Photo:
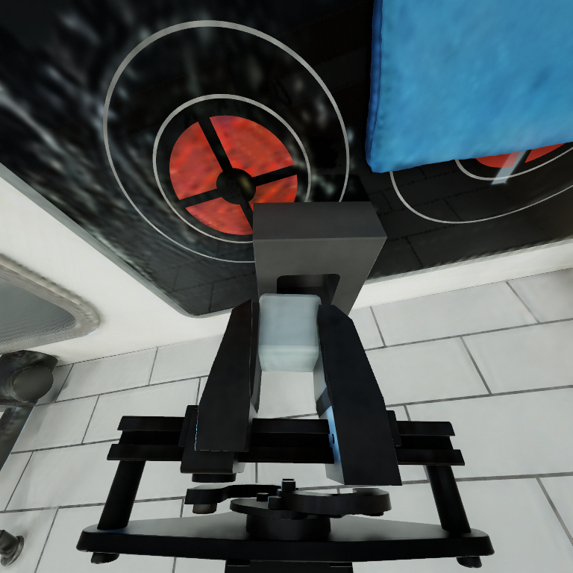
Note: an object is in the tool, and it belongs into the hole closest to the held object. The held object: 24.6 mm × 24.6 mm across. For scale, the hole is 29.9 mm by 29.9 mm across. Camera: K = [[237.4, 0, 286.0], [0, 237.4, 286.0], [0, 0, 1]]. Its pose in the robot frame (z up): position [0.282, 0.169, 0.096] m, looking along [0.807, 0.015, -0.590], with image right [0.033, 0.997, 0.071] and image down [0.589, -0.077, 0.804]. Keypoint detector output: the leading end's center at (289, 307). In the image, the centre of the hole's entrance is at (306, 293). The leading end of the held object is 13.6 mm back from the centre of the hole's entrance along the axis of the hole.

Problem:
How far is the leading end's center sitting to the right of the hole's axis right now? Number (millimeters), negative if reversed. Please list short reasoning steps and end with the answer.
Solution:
Leading end at (289, 307), hole at (306, 293)
Gap along the axis ≈ 13.6 mm
Pushed straight in, it lands at (287, 282)
Its miss has a component of 17.8 px to the left
Scale that way ≈ 2.05 px/mm
Offset = 17.8 / 2.05 = 8.7 mm
Answer: -8.7
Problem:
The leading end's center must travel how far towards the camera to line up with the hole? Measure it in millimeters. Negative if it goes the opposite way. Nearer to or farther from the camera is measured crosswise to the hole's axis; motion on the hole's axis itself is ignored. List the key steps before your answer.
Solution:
Leading end at (289, 307), hole at (306, 293)
Gap along the axis ≈ 13.6 mm
Pushed straight in, it lands at (287, 282)
Its miss has a component of 12.7 px nearer to the camera
Scale that way ≈ 1.19 px/mm
Offset = 12.7 / 1.19 = 10.7 mm
Answer: -10.7
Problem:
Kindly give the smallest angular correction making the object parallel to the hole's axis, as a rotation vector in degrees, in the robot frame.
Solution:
[-5, 0, 0]
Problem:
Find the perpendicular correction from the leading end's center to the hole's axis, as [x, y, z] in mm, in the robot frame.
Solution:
[10.0, 9.4, 0.0]
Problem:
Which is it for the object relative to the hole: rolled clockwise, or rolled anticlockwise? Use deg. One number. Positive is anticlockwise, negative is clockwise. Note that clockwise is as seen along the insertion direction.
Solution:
0
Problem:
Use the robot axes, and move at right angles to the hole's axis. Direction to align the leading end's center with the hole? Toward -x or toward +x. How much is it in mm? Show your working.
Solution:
Move to the right ≈ 8.7 mm, along [-0.07, 1.00, 0.00]
Move further from the camera ≈ 10.7 mm, along [1.00, 0.07, 0.00]
x: 8.7 × -0.07 + 10.7 × 1.0 = 10.1 mm
Answer: +x, 10.1 mm
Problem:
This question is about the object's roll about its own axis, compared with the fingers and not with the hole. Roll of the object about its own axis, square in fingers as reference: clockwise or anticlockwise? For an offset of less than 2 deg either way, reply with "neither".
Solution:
neither
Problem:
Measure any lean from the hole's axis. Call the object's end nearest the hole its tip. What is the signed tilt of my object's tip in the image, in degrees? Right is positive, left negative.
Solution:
5°
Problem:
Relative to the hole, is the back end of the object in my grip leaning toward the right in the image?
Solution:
No
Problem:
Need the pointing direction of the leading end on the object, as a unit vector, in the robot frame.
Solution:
[-0.01, 0.08, -1.00]
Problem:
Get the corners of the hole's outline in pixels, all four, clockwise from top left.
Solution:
(276, 275), (341, 273), (329, 307), (276, 309)
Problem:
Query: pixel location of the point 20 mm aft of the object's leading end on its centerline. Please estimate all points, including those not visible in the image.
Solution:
(289, 352)
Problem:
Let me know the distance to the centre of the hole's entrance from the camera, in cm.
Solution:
12.1 cm
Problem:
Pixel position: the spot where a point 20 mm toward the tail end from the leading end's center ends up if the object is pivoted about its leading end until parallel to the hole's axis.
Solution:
(293, 351)
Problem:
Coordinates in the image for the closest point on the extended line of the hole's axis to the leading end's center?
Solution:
(309, 317)
